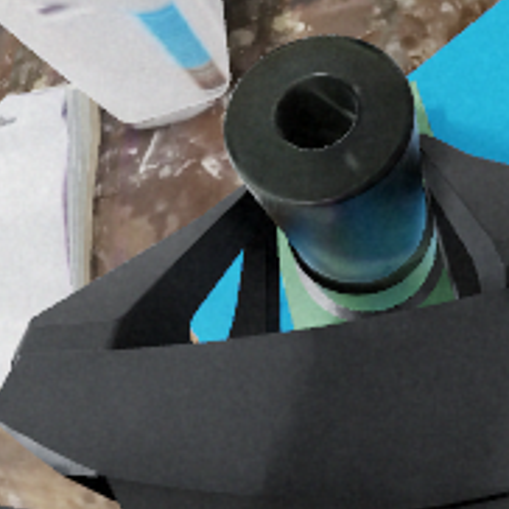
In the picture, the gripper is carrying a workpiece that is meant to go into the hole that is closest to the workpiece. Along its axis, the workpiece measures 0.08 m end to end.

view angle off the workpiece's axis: 20°
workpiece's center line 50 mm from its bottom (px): (343, 178)
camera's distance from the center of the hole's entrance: 18.5 cm
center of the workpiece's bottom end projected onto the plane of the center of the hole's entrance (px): (371, 250)

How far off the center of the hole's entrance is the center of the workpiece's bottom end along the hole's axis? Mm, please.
Unclear when looking along the axis: probably 4 to 24 mm. A side view would settle it.
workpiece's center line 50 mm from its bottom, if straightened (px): (351, 213)
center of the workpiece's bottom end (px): (368, 245)
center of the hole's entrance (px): (368, 244)

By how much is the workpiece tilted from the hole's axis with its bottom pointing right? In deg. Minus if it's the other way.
2

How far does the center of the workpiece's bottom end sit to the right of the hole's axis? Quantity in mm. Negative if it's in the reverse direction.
1.1

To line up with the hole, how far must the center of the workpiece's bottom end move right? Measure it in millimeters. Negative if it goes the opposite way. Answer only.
-1.1

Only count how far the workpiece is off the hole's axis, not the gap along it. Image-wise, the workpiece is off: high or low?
Low

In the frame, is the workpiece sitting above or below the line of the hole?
Below

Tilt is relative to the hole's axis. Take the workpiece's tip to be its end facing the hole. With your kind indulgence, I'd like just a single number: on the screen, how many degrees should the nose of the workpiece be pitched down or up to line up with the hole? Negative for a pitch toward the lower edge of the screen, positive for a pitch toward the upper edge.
+10°

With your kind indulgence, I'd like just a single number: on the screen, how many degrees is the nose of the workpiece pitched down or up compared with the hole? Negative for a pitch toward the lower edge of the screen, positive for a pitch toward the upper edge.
-10°
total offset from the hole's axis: 2.2 mm
